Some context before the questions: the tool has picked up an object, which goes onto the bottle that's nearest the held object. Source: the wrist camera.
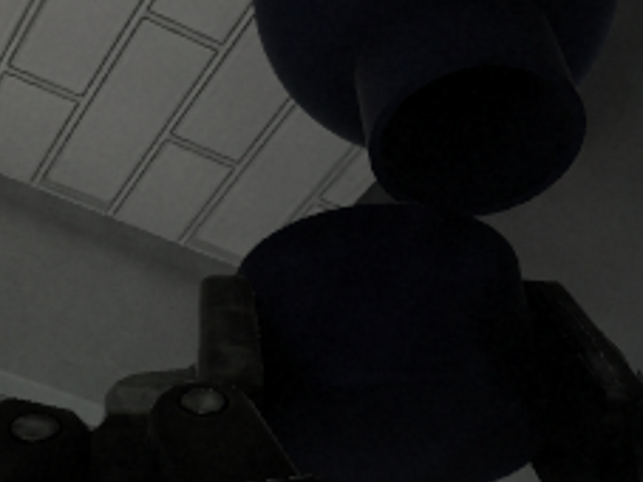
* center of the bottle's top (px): (475, 142)
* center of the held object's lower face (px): (373, 279)
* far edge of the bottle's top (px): (488, 215)
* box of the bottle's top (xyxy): [369, 55, 586, 218]
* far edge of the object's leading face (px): (395, 342)
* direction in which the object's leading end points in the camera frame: [0.03, -0.81, 0.58]
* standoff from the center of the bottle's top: 31.6 mm
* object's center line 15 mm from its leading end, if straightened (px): (386, 357)
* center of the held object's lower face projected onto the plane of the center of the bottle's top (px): (351, 143)
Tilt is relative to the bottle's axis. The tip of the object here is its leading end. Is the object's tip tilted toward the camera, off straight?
Yes.
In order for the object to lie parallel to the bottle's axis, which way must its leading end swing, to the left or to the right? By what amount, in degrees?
4 deg left
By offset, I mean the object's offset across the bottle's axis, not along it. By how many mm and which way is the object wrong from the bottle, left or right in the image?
20.4 mm left
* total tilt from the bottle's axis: 11 deg
